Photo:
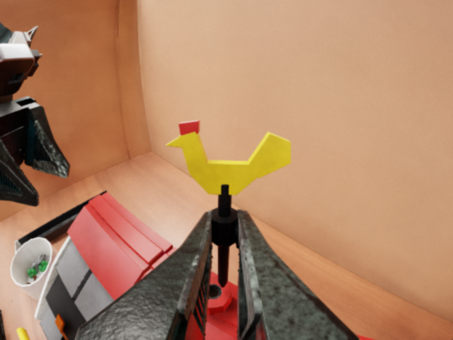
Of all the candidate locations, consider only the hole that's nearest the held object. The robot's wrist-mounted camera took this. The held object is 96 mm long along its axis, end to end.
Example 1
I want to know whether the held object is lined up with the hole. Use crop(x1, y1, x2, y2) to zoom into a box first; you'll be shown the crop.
crop(170, 220, 270, 320)
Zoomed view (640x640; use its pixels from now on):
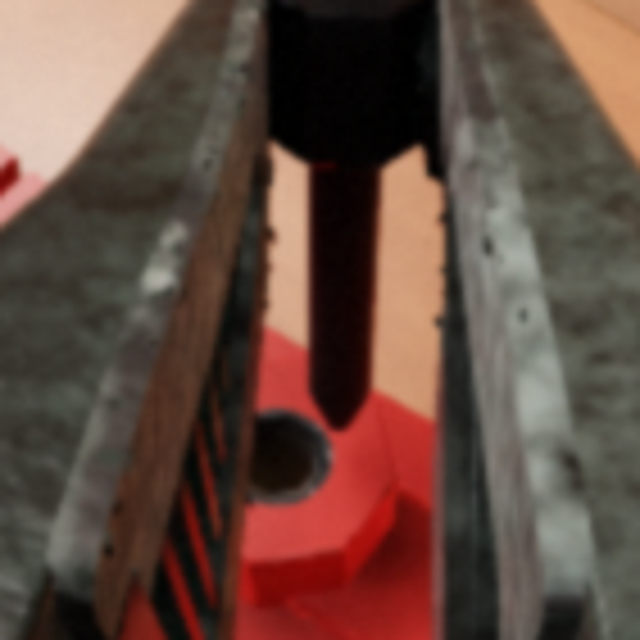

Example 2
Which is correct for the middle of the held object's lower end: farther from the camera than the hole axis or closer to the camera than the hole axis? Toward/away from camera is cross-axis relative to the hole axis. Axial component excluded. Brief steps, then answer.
Leading end at (338, 423), hole at (276, 456)
Gap along the axis ≈ 3.7 mm
Pushed straight in, it lands at (338, 437)
Its miss has a component of 16.6 px farther from the camera
Scale that way ≈ 8.89 px/mm
Offset = 16.6 / 8.89 = 1.9 mm
Final answer: farther

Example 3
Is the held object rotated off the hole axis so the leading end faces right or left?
left

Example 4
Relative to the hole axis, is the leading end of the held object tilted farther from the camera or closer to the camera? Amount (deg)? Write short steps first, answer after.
If it were straight, the held object would be seen about 24° from end-on
It's seen about 38° from end-on
Its top leans 38 - 24 = 14° farther from the camera, so its leading end points closer to the camera
Final answer: closer, 14°

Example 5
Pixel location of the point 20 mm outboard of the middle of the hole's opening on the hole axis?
(267, 370)

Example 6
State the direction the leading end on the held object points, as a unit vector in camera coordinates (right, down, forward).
[-0.03, 0.95, 0.32]

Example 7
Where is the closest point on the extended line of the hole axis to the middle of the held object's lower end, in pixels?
(275, 442)
